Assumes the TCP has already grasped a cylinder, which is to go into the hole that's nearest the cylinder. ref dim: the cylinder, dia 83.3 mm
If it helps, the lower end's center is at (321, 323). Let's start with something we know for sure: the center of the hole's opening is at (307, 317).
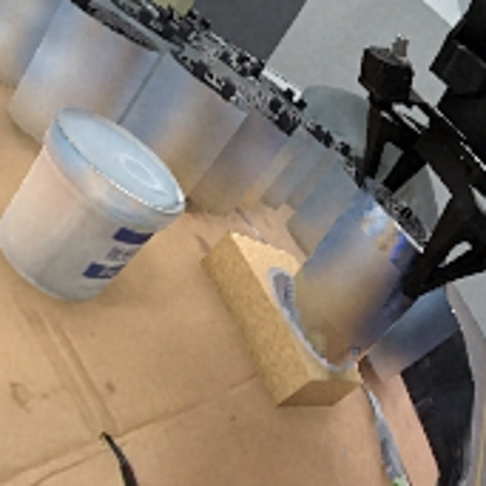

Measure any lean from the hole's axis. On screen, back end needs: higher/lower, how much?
Lower, 5°
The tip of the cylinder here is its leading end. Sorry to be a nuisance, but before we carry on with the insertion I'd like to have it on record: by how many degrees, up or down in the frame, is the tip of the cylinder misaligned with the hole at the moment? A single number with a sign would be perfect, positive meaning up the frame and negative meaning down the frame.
-5°
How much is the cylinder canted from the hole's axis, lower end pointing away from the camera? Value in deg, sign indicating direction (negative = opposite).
7
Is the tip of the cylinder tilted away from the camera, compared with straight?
Yes
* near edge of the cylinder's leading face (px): (305, 339)
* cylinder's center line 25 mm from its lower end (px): (341, 301)
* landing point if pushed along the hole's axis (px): (315, 329)
